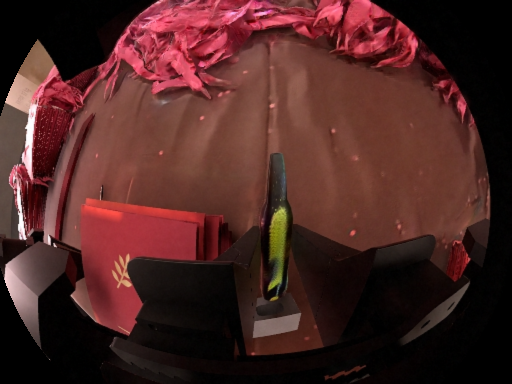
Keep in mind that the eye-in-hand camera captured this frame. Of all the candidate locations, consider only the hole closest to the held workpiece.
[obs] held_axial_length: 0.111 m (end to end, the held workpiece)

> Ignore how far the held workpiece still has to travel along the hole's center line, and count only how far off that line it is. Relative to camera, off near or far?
Far
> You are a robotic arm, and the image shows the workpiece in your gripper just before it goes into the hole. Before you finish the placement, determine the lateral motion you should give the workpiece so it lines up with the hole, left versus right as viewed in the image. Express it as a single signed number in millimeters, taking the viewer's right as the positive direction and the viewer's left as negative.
-2.0 mm
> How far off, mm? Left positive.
-2.0 mm
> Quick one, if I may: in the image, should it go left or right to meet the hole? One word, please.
left
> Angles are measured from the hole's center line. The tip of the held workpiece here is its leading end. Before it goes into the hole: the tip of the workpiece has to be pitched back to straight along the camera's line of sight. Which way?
Toward the lens
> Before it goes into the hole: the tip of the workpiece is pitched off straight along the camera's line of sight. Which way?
Away from the lens
